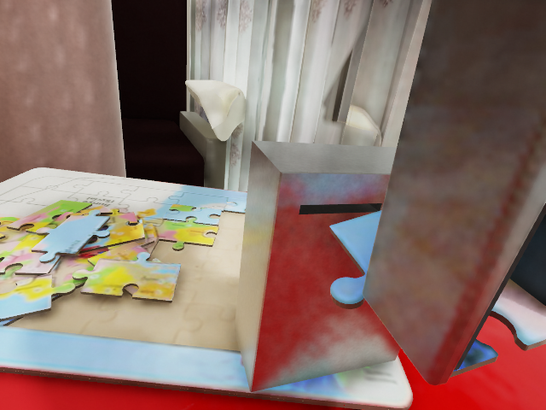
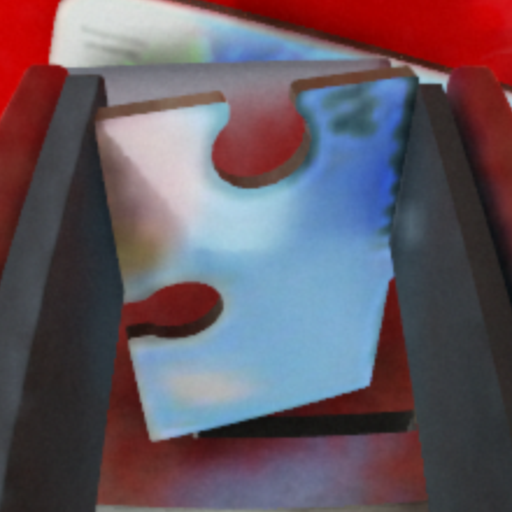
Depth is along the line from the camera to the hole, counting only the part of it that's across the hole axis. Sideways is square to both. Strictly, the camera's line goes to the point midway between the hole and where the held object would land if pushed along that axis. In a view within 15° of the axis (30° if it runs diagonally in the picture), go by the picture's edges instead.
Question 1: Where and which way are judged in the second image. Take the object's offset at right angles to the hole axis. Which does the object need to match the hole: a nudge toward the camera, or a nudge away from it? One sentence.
It needs a nudge away from the camera.
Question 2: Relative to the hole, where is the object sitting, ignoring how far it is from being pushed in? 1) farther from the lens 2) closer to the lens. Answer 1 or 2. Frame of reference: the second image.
2
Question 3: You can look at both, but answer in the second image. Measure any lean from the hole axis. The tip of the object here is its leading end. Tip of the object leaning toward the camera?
Yes
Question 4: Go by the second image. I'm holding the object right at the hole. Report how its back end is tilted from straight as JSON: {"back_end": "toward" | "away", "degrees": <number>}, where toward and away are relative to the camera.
{"back_end": "away", "degrees": 4}
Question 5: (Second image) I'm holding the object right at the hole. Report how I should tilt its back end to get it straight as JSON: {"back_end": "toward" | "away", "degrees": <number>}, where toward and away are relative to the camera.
{"back_end": "toward", "degrees": 4}
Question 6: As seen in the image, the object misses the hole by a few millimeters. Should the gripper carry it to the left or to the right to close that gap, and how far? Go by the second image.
To the right, 6.2 mm
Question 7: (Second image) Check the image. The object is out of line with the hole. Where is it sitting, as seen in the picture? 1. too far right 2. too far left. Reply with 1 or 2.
2
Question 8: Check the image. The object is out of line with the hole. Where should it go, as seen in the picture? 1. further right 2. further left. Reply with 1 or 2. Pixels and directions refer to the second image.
1
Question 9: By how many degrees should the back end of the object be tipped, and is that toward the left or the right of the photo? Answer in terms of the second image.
3°, toward the left.
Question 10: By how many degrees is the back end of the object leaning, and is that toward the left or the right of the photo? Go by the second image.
3°, toward the right.
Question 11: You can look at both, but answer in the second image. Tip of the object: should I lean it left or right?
Right.
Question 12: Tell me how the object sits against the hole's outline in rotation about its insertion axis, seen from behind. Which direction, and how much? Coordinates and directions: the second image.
Counterclockwise, 16 degrees
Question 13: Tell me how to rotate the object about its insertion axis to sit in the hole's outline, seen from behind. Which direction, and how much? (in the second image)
Clockwise, 16 degrees
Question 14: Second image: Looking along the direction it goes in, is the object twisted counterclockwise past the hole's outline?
Yes.
